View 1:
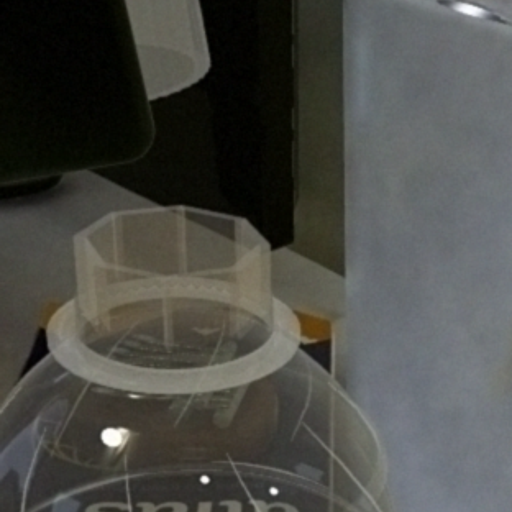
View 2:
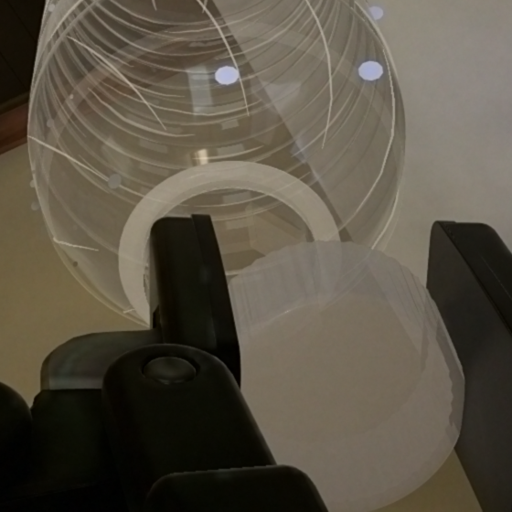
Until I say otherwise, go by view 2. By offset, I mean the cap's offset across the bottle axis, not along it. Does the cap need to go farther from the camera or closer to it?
Farther from the camera, by 6.7 mm.
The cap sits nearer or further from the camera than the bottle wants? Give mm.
Nearer, 6.7 mm.
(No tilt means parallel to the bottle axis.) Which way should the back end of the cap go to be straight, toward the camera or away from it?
Away from the camera, by 7°.
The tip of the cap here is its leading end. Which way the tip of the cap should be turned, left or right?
It should be turned to the right.
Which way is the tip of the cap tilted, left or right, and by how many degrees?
Left, 2 degrees
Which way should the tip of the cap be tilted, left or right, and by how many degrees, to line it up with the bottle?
Right, 2 degrees
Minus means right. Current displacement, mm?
-10.0 mm
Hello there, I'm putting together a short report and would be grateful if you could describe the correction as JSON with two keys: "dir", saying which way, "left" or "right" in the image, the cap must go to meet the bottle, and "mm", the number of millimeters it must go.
{"dir": "left", "mm": 10.0}
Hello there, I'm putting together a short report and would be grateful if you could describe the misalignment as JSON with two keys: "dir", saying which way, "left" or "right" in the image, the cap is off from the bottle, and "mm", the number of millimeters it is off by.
{"dir": "right", "mm": 10.0}
